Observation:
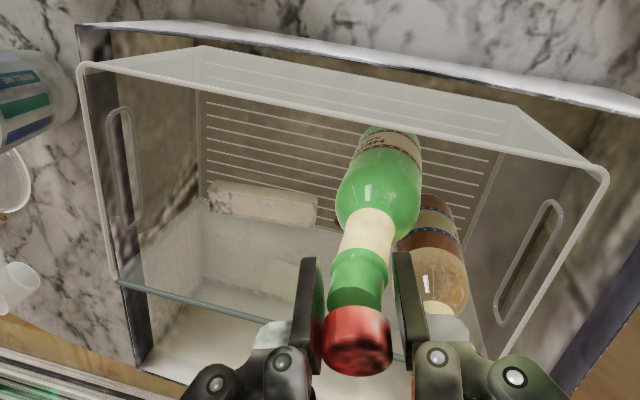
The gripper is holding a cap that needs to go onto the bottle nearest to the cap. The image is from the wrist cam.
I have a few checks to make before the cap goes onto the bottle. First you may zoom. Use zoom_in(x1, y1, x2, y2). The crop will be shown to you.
zoom_in(280, 250, 410, 380)
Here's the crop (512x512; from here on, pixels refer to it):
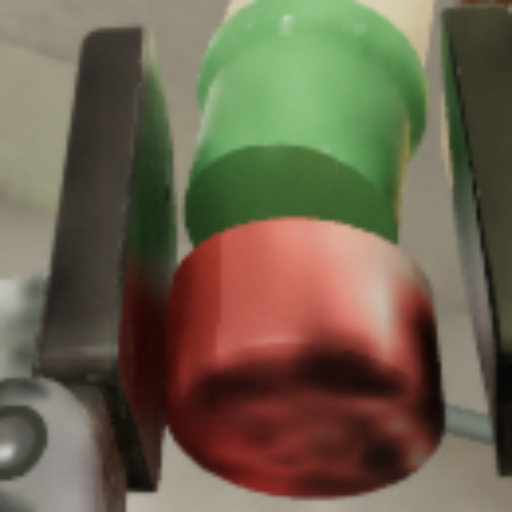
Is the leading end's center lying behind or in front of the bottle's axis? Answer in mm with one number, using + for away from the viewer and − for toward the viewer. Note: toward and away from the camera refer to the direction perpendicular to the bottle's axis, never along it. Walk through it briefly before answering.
Leading end at (301, 300), bottle at (288, 228)
Gap along the axis ≈ 8.6 mm
Pushed straight on, it lands at (310, 234)
Its miss has a component of 1.7 px away from the viewer
Scale that way ≈ 7.57 px/mm
Offset = 1.7 / 7.57 = 0.2 mm
Answer: 0.2
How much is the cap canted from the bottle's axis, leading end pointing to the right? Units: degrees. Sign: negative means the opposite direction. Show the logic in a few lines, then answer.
Leading end at (301, 300)
10 mm back along its center line: (300, 399)
If it were straight, that would be at (288, 387)
The difference has a component of 13.9 px to the right
At about 11.62 px/mm, that's 13.9 / 11.62 = 1.2 mm
Its tail end leans asin(1.2 / 10) = 7° that way, so its leading end points to the left
Answer: -7
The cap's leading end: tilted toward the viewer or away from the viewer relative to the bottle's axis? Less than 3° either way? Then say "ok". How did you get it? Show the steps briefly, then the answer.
Leading end at (301, 300)
10 mm back along its center line: (300, 399)
If it were straight, that would be at (288, 387)
The difference has a component of 11.7 px away from the viewer
At about 7.91 px/mm, that's 11.7 / 7.91 = 1.5 mm
Its tail end leans asin(1.5 / 10) = 9° that way, so its leading end points toward the viewer
Answer: toward
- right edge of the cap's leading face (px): (433, 313)
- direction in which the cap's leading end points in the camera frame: [0.09, -0.60, 0.80]
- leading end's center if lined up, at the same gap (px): (277, 293)
